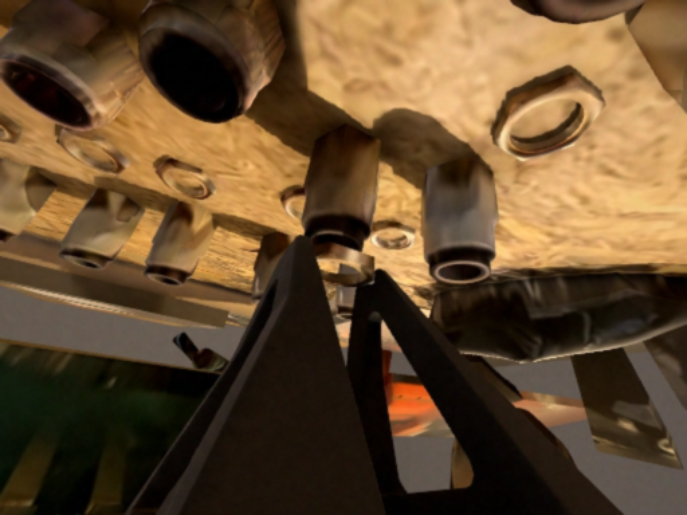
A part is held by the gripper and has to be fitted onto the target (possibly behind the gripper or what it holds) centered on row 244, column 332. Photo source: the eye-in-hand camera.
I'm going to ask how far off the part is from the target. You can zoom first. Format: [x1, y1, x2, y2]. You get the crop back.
[280, 180, 420, 320]
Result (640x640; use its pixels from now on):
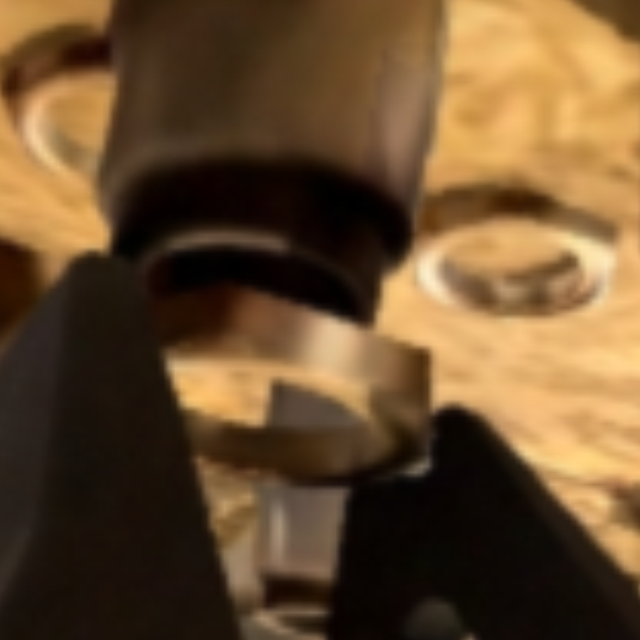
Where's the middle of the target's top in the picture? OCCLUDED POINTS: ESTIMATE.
(240, 296)
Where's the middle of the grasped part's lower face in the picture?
(260, 378)
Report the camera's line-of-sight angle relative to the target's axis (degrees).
62 degrees
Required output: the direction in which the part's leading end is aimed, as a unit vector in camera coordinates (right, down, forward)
[0.15, -0.89, 0.42]
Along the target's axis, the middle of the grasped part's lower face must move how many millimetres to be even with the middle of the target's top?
6.6 mm
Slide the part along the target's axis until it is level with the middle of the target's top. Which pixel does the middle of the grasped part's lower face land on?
(273, 300)
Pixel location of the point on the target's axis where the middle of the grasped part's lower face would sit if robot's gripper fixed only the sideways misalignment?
(226, 373)
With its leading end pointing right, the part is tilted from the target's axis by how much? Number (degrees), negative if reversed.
1
